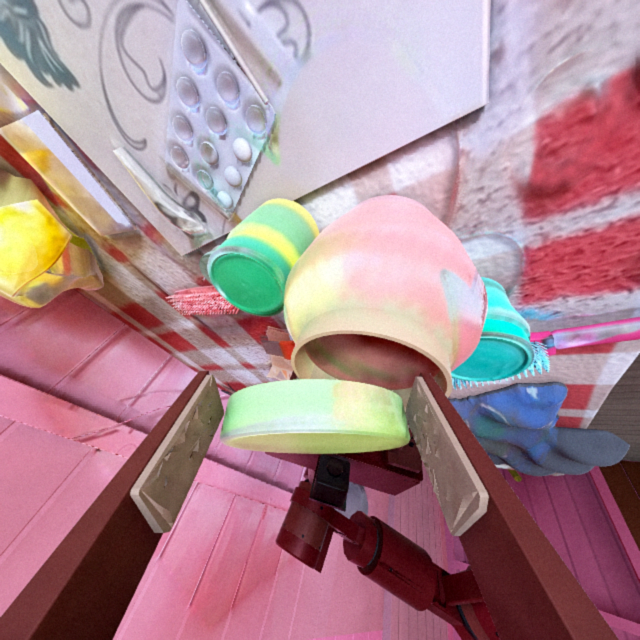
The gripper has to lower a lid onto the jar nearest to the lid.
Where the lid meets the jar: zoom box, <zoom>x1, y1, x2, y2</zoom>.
<zoom>200, 240, 560, 600</zoom>
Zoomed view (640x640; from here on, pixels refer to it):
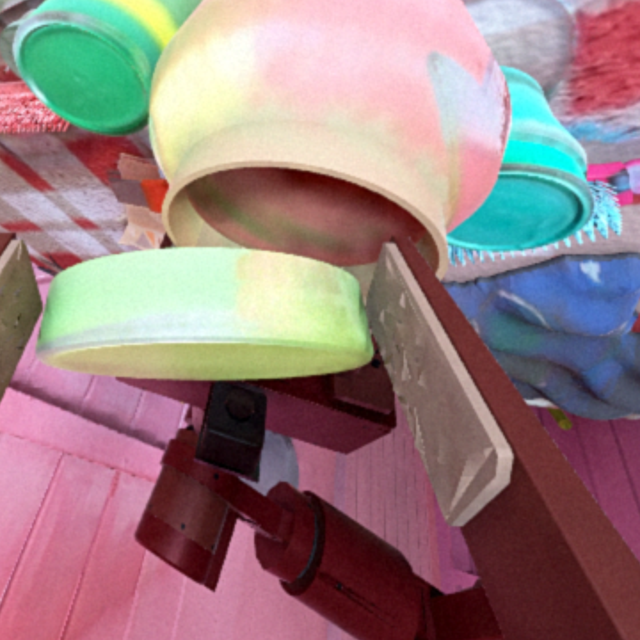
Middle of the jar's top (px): [290, 251]
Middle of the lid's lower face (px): [205, 300]
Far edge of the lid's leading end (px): [205, 329]
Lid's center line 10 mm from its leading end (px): [205, 339]
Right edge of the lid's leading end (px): [354, 300]
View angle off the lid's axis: 76.7°
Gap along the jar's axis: 17 mm
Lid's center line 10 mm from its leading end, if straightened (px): [195, 337]
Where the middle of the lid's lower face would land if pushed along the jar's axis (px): [220, 247]
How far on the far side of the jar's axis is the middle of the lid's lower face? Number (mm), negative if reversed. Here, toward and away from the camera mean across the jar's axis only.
9
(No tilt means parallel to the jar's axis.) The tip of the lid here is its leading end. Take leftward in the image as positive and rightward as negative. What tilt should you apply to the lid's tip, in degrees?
-15.1°
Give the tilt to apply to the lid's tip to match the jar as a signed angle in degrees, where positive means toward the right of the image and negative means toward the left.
+15.1°
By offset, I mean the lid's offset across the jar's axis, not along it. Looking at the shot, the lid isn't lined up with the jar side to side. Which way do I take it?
Right
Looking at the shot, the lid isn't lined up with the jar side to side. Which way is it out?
Left
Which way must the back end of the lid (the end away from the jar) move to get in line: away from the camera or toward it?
Toward it
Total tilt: 16.3°
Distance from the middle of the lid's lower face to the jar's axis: 22 mm
